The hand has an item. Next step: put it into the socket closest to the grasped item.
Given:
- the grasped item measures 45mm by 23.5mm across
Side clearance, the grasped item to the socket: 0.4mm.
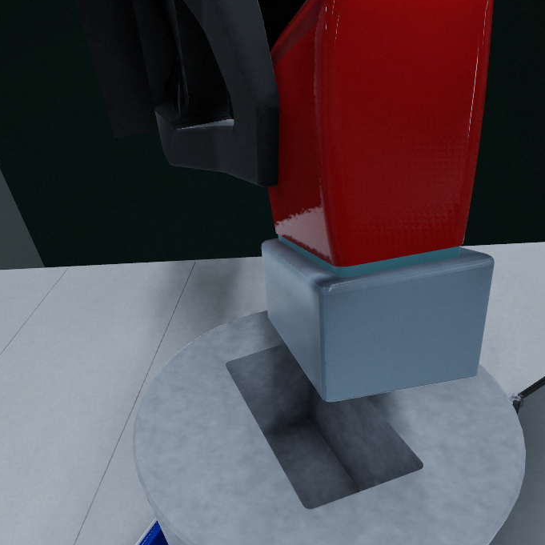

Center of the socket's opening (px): (309, 406)
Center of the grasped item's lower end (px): (348, 339)
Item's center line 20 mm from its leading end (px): (348, 232)
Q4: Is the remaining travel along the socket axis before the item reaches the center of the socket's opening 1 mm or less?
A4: No
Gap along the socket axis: 16 mm
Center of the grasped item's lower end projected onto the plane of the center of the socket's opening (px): (342, 396)
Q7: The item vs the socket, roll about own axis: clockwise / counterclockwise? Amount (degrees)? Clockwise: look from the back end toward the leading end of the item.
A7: 11° clockwise
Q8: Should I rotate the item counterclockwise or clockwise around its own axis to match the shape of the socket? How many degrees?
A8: 11° counterclockwise
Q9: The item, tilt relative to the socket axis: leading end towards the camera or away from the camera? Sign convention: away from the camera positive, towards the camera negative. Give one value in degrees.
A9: -16
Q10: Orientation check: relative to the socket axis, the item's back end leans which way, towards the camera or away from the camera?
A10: Away
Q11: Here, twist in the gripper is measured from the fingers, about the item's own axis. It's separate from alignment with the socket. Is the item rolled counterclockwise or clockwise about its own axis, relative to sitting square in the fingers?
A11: Counterclockwise
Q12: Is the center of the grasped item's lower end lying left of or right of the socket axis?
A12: Right
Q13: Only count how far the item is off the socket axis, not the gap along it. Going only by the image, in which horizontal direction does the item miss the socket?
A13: Rightward
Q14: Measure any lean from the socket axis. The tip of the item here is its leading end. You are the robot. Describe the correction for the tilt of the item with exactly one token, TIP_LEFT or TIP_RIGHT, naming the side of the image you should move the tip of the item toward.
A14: TIP_LEFT
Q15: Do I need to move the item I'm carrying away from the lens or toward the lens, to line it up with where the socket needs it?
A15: I need to move it toward the lens.
